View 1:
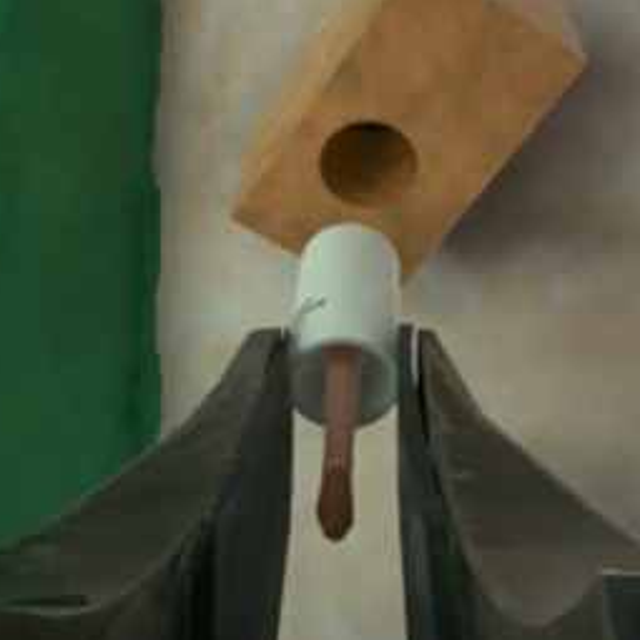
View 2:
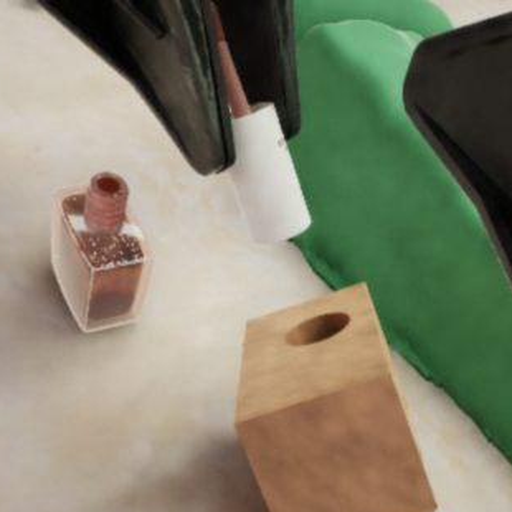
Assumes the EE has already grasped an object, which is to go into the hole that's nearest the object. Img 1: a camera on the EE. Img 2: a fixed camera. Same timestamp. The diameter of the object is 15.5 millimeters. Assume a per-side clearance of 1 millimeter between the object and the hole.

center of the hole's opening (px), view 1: (368, 165)
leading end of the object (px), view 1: (350, 264)
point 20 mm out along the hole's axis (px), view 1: (366, 224)
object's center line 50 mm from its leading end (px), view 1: (336, 483)
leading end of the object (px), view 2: (282, 233)
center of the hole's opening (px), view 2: (316, 329)
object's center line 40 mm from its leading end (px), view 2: (229, 76)
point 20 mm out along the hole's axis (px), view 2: (289, 256)
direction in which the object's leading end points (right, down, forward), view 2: [0.31, 0.90, 0.31]
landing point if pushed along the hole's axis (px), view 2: (315, 322)
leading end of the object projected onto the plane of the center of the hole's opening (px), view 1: (353, 187)
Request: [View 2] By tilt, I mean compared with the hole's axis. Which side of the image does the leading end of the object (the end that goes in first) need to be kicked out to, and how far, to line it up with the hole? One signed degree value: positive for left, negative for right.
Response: -2°
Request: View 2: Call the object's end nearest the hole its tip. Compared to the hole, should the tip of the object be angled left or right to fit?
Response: Right.
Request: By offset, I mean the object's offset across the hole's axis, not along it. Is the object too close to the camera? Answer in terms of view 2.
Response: No.
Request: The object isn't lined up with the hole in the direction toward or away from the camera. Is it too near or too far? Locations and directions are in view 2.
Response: Too far
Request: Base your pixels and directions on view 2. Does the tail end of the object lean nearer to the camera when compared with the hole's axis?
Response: yes
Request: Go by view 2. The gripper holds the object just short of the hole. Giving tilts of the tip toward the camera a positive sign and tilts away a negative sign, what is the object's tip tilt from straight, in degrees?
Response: -3°
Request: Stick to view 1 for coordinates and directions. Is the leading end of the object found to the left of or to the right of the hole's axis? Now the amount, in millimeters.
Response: left, 2.4 mm
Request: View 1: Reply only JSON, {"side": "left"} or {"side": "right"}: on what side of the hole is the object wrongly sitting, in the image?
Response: {"side": "left"}
